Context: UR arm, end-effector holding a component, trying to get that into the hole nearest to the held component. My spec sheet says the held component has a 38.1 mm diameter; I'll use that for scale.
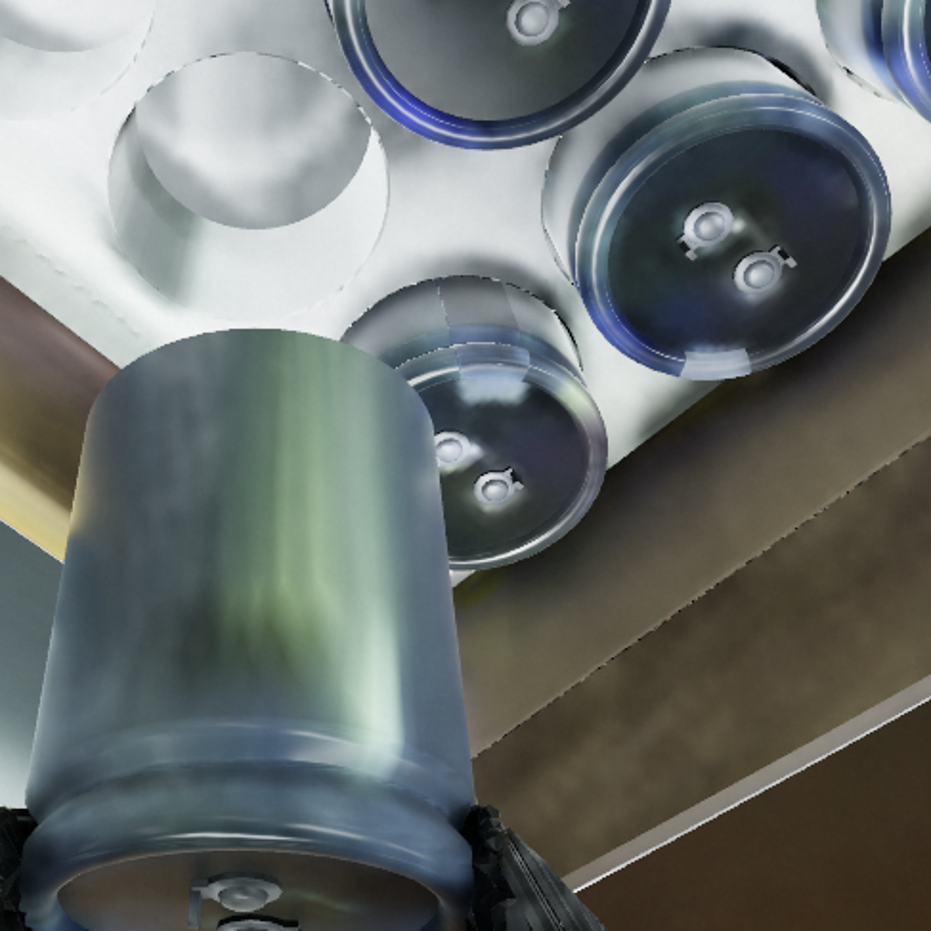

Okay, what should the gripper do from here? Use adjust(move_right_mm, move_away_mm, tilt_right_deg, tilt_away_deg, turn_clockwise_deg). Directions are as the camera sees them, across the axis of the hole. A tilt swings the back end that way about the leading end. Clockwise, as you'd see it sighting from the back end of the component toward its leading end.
adjust(-3.6, -11.0, -1, -16, 0)
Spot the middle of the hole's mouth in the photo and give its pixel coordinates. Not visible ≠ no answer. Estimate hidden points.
(247, 195)
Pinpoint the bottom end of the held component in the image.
(259, 443)
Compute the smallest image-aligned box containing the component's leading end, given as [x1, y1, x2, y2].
[86, 320, 433, 540]
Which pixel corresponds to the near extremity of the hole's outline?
(255, 53)
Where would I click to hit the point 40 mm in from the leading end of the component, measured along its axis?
(250, 801)
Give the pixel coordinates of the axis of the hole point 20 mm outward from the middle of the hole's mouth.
(241, 255)
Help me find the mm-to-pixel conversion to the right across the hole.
7.1
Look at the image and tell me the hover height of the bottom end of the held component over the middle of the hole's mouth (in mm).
45.1 mm
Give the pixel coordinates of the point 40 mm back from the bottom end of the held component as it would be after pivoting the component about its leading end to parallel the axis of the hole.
(247, 725)
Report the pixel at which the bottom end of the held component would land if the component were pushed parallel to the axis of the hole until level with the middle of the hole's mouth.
(267, 268)
